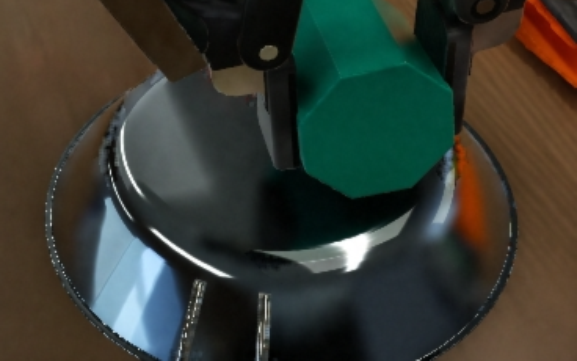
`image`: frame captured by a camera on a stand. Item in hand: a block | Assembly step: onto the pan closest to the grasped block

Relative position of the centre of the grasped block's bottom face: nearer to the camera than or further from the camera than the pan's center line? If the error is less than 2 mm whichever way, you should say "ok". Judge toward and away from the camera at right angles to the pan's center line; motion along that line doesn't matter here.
Nearer
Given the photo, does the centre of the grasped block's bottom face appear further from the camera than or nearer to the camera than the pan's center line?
Nearer
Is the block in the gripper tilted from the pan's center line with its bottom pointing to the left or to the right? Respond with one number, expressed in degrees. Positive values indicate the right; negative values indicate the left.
+6
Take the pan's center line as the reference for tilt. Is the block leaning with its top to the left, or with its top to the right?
Top to the left
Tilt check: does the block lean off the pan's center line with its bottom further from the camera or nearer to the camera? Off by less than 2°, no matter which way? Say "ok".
Nearer
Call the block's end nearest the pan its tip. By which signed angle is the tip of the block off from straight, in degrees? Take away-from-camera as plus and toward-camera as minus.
-4°
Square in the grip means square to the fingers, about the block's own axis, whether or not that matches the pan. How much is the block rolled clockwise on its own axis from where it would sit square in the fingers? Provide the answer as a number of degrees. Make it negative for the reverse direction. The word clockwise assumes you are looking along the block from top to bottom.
0
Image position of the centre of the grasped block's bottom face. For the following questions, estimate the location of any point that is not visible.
(360, 147)
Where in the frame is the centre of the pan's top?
(279, 132)
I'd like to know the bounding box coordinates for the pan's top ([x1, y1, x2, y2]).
[119, 36, 444, 256]
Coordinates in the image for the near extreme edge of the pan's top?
(265, 255)
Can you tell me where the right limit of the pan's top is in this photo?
(446, 144)
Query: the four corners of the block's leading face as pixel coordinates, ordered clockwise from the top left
(309, 111), (373, 99), (418, 188), (346, 201)
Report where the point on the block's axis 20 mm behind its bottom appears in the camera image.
(358, 85)
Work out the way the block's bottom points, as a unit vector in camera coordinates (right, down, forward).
[0.14, 0.81, 0.57]
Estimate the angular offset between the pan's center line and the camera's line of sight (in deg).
48
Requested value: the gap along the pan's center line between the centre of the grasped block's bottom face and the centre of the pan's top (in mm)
4.3
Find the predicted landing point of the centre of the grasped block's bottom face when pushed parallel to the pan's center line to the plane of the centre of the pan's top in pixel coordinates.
(359, 159)
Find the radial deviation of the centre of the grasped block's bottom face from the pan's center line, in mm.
23.5
